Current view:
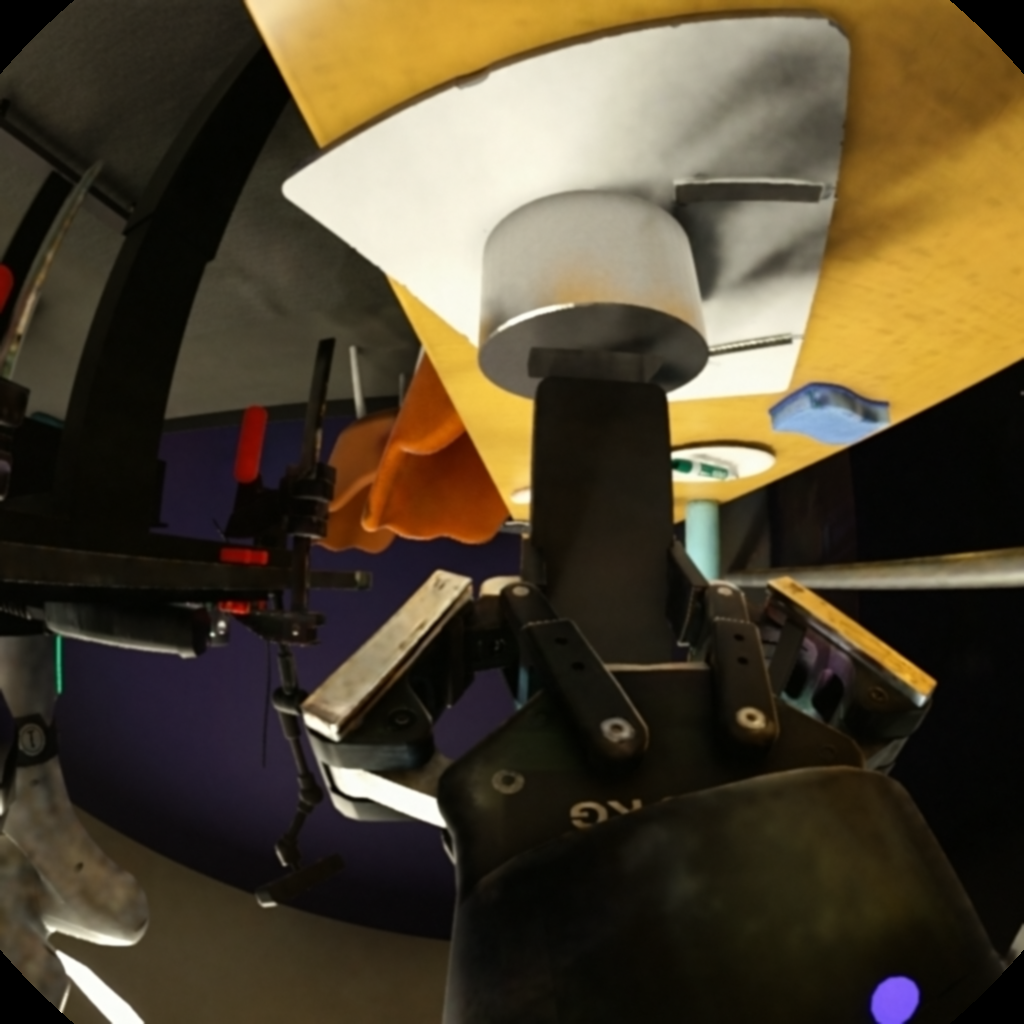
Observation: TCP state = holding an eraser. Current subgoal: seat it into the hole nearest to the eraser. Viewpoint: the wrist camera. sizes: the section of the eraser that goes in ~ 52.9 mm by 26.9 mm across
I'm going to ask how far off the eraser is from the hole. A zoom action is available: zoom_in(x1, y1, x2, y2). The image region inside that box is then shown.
zoom_in(370, 300, 890, 820)
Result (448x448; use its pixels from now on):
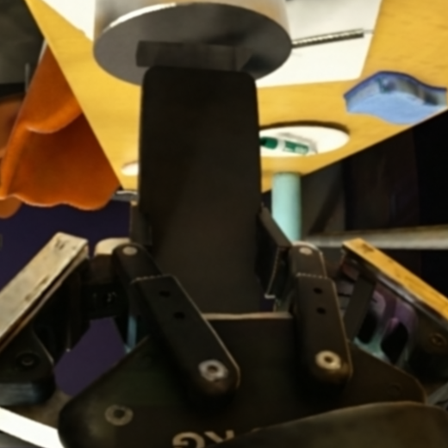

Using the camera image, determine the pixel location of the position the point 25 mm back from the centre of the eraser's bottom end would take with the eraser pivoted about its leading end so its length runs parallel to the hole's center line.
(198, 129)

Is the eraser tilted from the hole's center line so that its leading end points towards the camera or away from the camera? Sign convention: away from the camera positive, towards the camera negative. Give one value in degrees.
2

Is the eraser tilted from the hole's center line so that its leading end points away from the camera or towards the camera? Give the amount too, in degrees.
2 degrees away

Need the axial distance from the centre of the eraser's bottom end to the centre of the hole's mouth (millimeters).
11

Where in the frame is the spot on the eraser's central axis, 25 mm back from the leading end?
(197, 129)

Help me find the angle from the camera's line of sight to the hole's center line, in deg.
64

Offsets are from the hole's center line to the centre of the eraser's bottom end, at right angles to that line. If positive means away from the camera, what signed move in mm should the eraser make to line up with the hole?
-2 mm

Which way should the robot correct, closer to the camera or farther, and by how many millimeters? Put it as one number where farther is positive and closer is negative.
-2 mm

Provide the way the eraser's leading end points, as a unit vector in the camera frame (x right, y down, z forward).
[0.04, -0.98, 0.17]

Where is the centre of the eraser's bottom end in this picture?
(196, 79)

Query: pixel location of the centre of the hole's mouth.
(193, 57)
